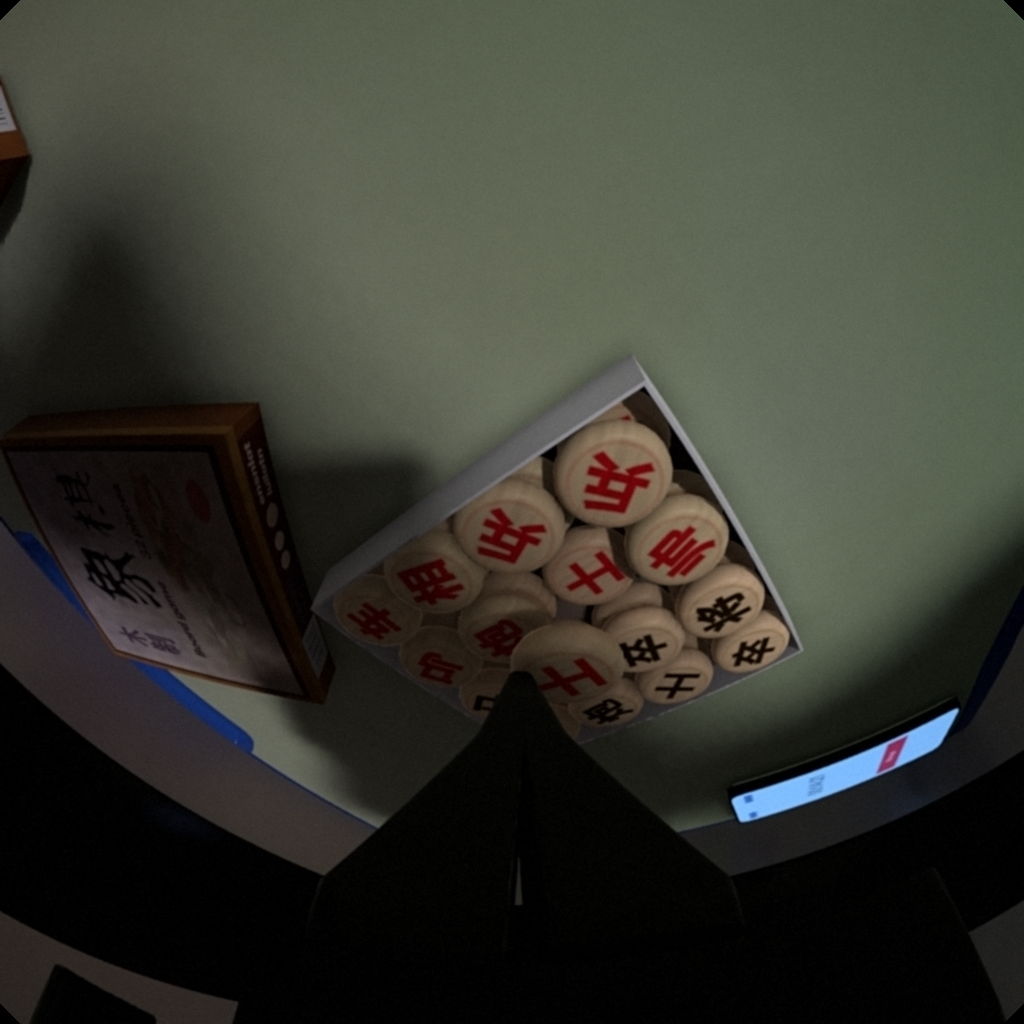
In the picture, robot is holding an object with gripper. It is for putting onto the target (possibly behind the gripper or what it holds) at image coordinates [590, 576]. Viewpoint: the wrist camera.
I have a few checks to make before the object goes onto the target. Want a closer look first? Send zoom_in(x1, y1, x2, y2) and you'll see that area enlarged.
zoom_in(410, 500, 650, 740)
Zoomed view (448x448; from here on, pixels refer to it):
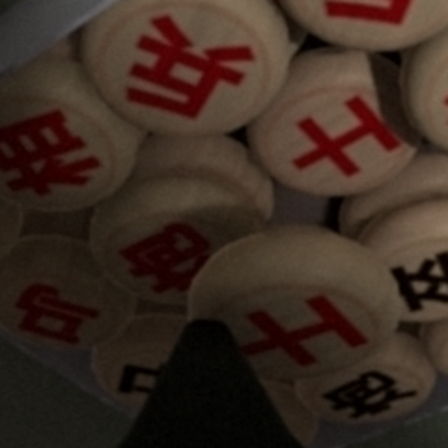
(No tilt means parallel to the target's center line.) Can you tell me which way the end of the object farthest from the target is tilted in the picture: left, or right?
Left
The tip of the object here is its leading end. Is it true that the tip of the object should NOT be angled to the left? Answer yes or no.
no
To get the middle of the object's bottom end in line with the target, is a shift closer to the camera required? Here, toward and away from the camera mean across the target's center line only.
yes
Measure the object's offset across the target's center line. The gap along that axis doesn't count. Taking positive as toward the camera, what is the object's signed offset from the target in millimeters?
-1.9 mm
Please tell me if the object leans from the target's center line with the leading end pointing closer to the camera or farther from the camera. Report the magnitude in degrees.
1° closer
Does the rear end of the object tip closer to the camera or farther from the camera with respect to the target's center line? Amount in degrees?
1° farther
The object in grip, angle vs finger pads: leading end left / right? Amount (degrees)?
4° right
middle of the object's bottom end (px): (294, 284)
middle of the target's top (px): (337, 143)
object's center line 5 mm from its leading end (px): (293, 315)
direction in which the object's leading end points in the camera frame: [0.09, -0.61, 0.79]
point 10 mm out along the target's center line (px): (342, 193)
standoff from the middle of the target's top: 23.9 mm
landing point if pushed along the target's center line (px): (289, 155)
